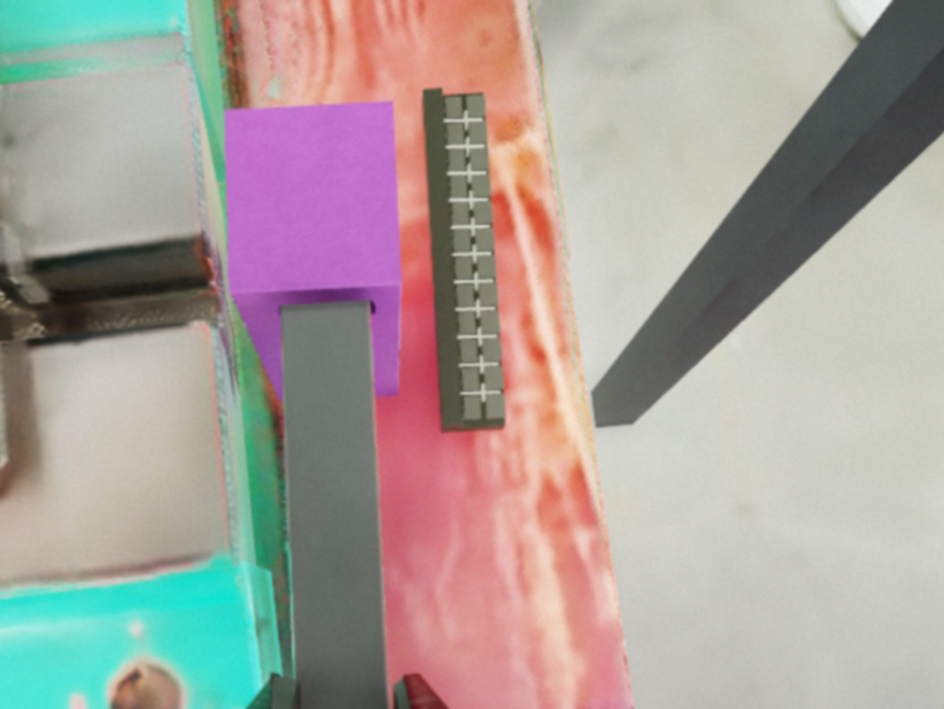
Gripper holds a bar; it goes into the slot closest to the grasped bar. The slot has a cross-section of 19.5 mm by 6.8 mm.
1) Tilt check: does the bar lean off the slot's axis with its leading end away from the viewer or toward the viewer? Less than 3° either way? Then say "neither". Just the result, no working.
neither
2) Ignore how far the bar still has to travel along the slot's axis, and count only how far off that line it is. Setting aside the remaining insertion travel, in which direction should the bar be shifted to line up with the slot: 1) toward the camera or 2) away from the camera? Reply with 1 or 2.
2
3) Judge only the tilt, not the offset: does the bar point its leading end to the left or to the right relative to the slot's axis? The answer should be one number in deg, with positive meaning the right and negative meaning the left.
0
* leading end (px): (325, 304)
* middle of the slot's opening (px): (326, 309)
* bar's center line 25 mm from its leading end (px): (330, 432)
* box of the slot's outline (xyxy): [277, 300, 375, 318]
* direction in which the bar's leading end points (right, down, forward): [-0.05, -0.99, 0.13]
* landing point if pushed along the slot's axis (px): (324, 291)
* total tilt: 1°
